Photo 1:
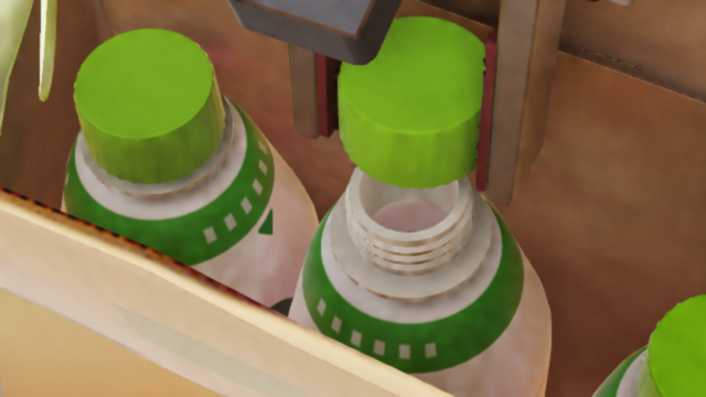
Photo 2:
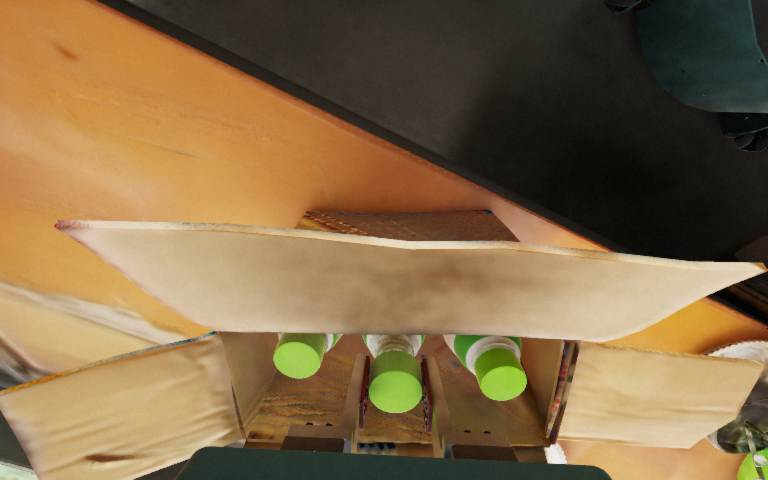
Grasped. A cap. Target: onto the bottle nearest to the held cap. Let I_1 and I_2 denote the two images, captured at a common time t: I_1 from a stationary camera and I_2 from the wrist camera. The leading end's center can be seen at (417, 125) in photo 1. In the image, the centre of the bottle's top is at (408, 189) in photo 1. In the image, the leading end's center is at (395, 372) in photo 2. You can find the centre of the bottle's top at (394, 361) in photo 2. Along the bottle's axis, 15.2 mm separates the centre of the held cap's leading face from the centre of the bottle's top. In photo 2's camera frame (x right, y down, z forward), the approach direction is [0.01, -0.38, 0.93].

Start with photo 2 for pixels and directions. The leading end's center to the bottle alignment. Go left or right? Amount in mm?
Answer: 0 mm
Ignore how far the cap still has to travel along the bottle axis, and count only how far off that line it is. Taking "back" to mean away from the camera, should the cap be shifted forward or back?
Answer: back
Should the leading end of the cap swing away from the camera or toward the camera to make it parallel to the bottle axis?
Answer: Toward
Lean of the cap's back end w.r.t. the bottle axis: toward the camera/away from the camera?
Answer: Toward
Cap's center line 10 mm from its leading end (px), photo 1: (417, 93)
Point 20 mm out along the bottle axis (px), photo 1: (405, 133)
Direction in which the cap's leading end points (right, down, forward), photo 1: [0.04, 0.59, 0.81]
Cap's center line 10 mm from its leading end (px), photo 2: (395, 384)
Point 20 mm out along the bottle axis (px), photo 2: (395, 385)
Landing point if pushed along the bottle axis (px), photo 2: (394, 354)
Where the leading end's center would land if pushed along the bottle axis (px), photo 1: (419, 168)
